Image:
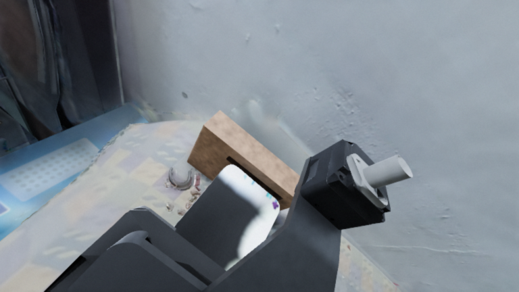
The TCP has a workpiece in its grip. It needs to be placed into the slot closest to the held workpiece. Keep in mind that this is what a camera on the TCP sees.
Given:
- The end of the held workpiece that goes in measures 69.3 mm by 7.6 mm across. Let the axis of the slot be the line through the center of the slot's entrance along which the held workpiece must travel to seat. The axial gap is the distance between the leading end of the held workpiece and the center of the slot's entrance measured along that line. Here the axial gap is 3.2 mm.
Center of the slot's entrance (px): (254, 178)
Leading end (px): (255, 183)
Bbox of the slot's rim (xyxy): [226, 155, 283, 200]
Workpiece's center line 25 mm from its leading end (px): (241, 204)
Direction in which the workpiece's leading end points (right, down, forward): [0.50, -0.66, 0.55]
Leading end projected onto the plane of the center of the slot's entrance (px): (257, 181)
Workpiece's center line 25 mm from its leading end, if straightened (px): (243, 204)

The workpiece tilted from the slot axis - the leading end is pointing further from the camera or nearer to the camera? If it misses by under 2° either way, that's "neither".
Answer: Nearer

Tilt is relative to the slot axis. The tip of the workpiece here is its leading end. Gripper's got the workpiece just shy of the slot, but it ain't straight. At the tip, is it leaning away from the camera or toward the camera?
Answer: Toward

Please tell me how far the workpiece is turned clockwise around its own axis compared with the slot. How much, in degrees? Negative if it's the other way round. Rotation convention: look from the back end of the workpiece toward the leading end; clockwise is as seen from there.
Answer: 0

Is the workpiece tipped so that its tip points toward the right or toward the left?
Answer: Its tip points toward the right.

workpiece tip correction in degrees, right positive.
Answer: -4
